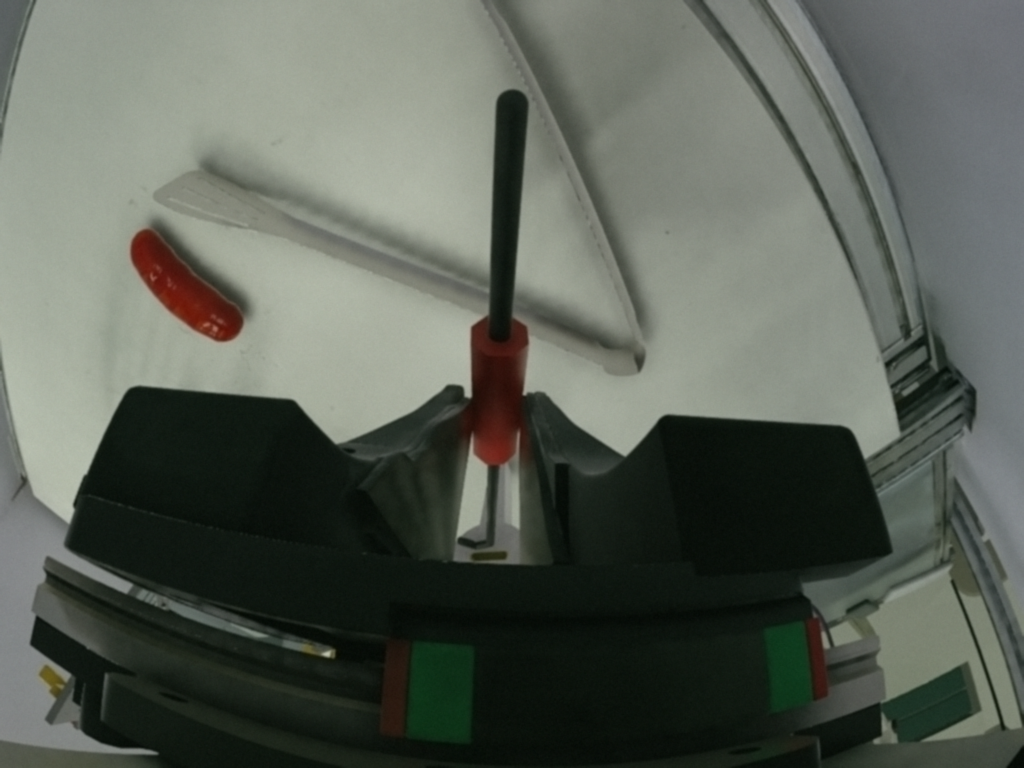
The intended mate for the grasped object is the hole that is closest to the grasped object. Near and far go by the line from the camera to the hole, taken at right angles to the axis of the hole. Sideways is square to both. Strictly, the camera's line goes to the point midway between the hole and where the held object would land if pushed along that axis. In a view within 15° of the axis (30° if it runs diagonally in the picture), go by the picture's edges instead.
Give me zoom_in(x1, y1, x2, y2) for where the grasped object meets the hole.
zoom_in(410, 470, 540, 600)
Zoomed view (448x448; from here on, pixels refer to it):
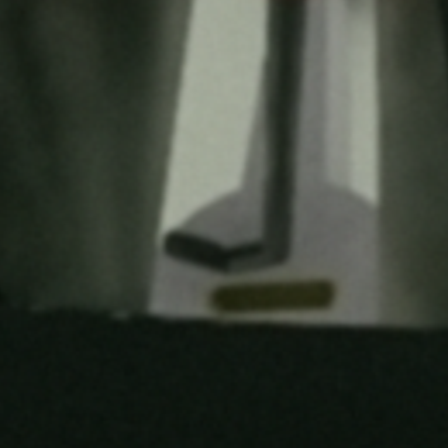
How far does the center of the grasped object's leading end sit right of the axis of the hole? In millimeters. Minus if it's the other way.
-3.5
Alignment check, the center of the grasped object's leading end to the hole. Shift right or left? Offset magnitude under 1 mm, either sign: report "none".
right
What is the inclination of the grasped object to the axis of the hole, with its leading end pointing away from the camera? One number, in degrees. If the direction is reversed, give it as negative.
18.5
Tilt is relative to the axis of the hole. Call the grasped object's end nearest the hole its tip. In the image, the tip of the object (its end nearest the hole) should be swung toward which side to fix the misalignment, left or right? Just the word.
right
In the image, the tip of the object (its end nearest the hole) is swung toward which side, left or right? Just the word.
left
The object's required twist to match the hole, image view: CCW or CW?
CW
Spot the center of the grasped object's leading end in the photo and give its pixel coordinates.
(229, 265)
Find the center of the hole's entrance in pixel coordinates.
(271, 297)
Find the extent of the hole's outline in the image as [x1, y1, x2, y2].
[209, 279, 333, 314]
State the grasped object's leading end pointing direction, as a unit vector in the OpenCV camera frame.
[-0.06, 0.62, 0.78]
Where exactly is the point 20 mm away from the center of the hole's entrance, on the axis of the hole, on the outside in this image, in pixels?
(239, 239)
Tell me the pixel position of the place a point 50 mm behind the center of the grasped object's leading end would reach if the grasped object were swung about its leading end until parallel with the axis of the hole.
(130, 91)
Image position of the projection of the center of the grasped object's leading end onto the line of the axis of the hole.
(246, 253)
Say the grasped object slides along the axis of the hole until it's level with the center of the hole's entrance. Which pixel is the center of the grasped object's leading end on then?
(254, 308)
